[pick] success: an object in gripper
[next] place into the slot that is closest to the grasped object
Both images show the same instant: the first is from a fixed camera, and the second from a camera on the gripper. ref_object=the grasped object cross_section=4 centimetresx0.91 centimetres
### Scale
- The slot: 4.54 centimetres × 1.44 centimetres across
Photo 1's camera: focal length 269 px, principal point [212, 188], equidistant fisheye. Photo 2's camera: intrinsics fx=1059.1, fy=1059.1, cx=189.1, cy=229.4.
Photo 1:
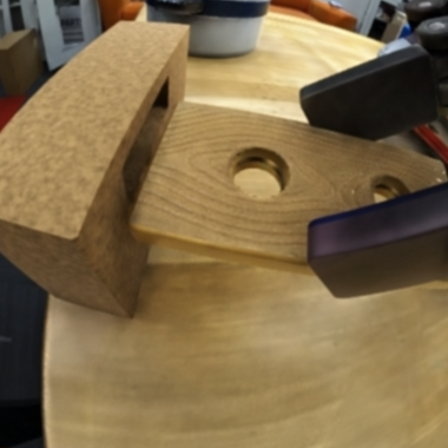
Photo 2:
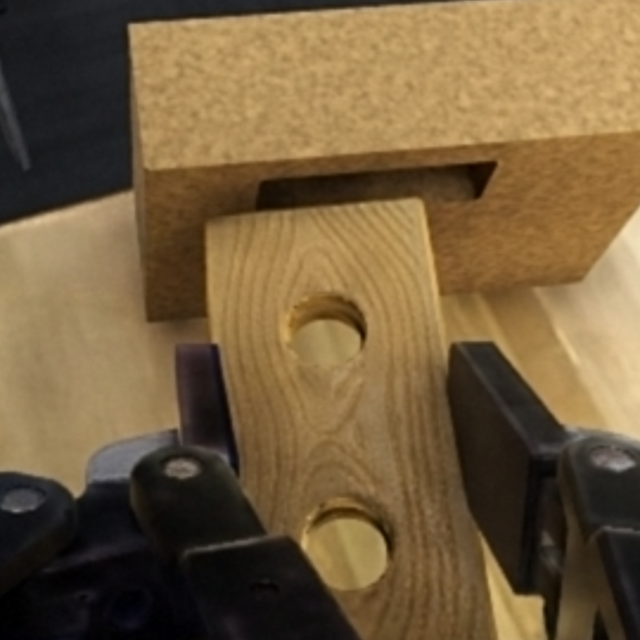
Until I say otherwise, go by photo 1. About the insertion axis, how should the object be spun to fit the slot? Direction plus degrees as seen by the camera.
CW 9°
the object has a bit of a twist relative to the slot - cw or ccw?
ccw
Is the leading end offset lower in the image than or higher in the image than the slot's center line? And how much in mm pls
Lower, 8.5 mm
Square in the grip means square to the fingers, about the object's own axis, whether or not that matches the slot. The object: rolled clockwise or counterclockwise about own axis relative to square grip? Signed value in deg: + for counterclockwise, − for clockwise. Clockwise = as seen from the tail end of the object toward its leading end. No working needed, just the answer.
9
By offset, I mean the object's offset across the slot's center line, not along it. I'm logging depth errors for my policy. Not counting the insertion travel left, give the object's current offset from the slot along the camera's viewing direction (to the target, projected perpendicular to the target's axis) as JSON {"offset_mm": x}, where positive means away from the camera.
{"offset_mm": -9.5}
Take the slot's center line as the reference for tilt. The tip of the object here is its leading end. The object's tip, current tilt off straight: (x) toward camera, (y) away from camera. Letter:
y
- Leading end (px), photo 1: [155, 162]
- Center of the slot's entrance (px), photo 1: [150, 130]
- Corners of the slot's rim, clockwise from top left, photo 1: [169, 73], [168, 107], [129, 207], [121, 170]
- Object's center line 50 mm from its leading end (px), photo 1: [347, 199]
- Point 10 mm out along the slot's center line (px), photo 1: [183, 135]
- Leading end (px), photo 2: [312, 217]
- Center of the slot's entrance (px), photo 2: [373, 190]
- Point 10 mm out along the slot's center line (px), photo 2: [384, 236]
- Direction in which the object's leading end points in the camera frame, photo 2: [-0.02, -0.83, 0.56]
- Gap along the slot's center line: 5.0 mm
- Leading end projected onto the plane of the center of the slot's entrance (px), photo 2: [308, 194]
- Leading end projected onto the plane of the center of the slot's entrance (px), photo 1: [137, 159]
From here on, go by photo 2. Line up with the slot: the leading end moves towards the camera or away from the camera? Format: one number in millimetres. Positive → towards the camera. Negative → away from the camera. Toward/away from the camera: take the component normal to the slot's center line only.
-3.8
